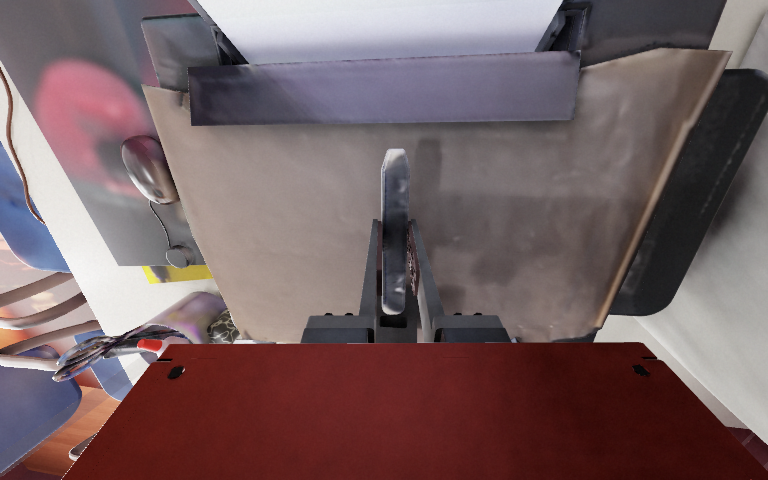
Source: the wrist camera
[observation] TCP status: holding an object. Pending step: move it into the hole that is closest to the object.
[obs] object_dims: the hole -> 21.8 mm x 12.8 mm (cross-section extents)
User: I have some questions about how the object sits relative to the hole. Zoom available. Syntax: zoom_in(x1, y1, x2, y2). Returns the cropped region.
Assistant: zoom_in(350, 230, 460, 340)
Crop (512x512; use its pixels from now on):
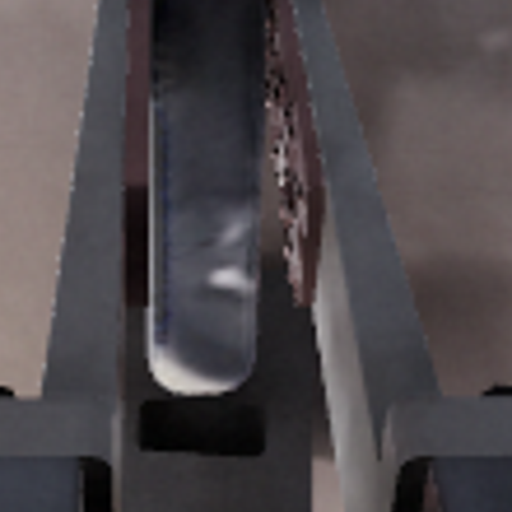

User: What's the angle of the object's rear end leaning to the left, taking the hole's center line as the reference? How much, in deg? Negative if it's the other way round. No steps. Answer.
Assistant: -1

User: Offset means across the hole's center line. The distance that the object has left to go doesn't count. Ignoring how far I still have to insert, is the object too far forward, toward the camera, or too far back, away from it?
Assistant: It's too far back.

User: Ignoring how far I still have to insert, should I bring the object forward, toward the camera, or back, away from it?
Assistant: I should bring it forward.

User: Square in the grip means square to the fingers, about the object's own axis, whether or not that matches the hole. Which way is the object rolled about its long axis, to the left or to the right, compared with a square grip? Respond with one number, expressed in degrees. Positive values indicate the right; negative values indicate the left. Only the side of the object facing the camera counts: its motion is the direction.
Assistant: 1

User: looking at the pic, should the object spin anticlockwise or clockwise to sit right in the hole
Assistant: clockwise

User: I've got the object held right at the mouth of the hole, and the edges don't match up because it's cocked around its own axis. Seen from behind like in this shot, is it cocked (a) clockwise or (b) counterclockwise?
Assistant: b

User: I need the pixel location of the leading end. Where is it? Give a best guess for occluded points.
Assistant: (200, 381)

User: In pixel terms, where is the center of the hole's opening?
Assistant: (201, 427)

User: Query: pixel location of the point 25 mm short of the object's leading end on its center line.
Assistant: (202, 258)

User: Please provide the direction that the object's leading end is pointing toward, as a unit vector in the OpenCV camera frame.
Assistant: [0.00, 0.91, 0.41]

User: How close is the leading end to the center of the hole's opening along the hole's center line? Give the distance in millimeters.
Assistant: 2.6 mm

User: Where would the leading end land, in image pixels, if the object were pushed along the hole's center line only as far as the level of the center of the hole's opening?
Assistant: (200, 393)
